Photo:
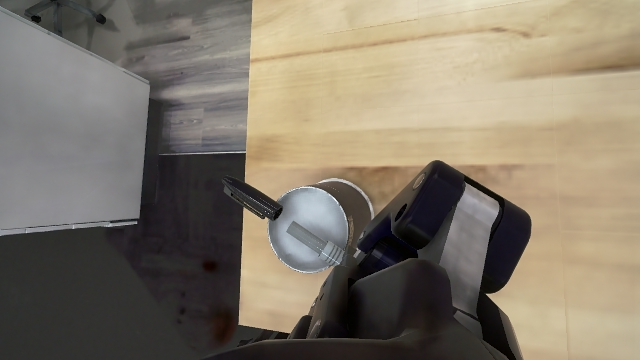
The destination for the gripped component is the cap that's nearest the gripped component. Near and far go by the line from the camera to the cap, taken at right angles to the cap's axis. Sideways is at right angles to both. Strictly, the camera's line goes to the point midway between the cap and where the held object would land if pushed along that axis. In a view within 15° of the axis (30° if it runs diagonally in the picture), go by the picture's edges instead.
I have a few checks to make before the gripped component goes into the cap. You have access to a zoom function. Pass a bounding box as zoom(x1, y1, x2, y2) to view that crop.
zoom(250, 170, 350, 270)
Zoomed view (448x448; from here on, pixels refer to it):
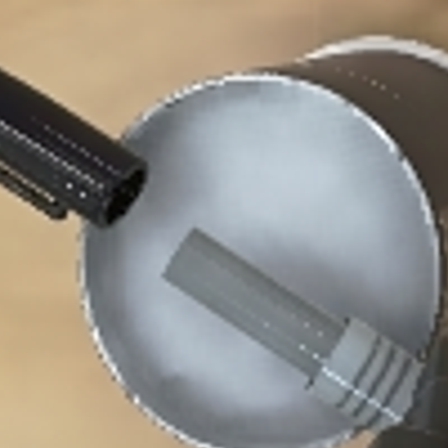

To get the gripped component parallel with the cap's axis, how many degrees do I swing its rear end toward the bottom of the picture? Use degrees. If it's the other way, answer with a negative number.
0

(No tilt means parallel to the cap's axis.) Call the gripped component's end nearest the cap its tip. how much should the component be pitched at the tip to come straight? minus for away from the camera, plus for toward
-10°

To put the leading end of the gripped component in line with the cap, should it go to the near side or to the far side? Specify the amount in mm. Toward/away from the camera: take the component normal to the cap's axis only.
Can't tell exactly from this view: somewhere between 4.0 mm to the far side and 14.0 mm to the far side. I'd look again from closer, or from another side.

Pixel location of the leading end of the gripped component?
(178, 251)

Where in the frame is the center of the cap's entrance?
(124, 195)

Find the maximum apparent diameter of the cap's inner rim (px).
67 px

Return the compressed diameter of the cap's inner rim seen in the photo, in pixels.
21 px

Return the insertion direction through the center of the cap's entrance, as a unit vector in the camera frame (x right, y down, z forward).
[-0.84, -0.49, 0.25]

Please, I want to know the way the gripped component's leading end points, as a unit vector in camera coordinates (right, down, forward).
[-0.84, -0.54, 0.09]

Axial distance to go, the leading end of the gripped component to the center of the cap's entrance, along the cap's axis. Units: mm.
13.8 mm

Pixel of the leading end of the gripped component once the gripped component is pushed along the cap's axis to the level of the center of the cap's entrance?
(105, 202)

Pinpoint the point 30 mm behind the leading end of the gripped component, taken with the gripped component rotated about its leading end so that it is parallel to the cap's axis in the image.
(349, 365)
